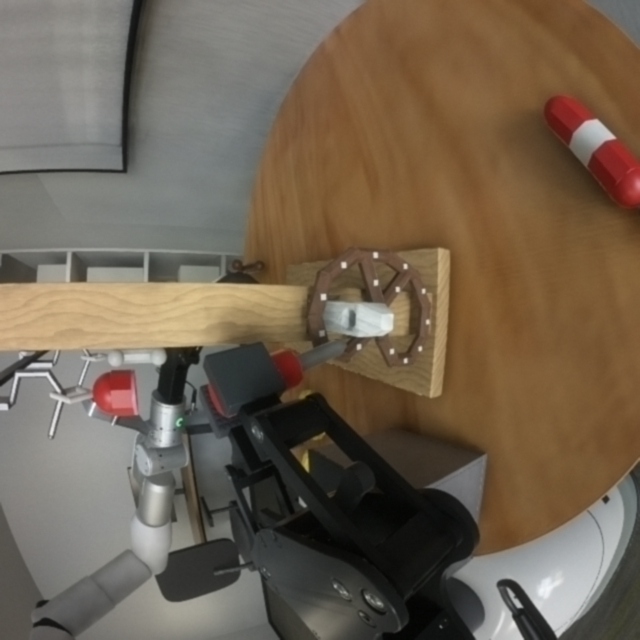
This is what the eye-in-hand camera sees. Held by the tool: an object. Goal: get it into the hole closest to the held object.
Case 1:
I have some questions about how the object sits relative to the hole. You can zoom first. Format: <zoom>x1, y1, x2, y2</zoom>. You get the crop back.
<zoom>260, 260, 380, 380</zoom>
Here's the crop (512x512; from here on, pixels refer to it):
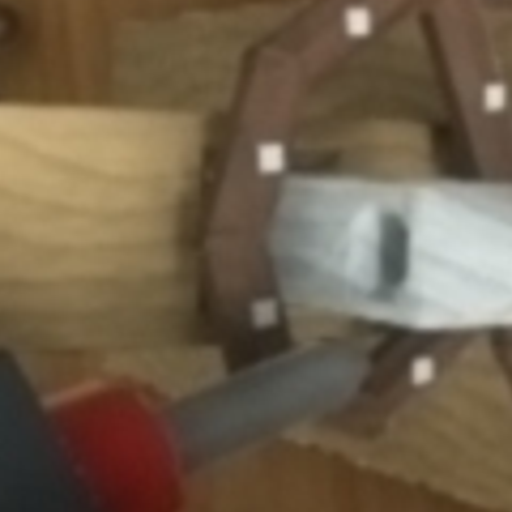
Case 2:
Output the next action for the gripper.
Tilt the object's tail end 14 degrees up in the image and 9 degrees away from the camera, pivoting on its leading end. Shift the object 10.1 mm up in the image and 0.7 mm toward the camera. Then guide it straight in.
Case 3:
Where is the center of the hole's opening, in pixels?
(377, 250)
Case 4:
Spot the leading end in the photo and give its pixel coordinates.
(361, 360)
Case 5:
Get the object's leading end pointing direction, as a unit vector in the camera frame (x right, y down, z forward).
[0.74, -0.25, 0.63]
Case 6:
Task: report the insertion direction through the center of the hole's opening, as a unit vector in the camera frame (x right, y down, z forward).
[0.86, -0.01, 0.51]
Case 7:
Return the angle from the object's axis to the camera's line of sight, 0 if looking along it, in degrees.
48 degrees
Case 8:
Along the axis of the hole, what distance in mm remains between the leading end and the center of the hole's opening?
1.8 mm
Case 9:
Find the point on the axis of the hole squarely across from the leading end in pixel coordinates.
(361, 250)
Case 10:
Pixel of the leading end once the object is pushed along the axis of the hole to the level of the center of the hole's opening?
(377, 358)
